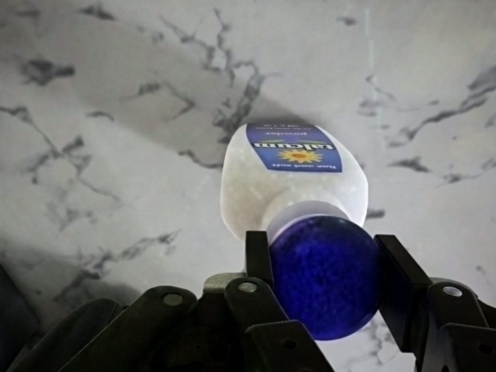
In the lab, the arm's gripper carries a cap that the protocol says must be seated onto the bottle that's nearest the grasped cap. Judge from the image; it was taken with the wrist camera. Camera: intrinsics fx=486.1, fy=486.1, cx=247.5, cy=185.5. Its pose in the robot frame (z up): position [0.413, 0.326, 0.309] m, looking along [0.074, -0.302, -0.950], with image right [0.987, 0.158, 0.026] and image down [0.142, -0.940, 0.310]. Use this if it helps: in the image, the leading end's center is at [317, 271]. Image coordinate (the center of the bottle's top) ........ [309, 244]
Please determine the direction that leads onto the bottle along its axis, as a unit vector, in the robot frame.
[0.00, 0.00, -1.00]
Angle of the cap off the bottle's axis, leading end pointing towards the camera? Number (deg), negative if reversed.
-18.1
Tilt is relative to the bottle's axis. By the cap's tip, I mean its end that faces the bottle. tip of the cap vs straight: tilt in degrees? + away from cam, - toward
+18.1°
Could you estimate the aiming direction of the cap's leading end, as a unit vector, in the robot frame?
[0.04, -0.33, -0.94]
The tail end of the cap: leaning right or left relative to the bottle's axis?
Right
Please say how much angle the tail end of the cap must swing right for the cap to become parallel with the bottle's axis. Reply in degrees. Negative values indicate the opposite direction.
-7.2
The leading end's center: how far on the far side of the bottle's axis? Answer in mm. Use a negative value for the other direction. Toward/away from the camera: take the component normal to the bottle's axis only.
0.5
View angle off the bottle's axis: 26.4°
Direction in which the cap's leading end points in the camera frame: [-0.04, 0.02, 1.00]
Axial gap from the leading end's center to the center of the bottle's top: 20.6 mm
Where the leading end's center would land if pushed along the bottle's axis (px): [308, 246]
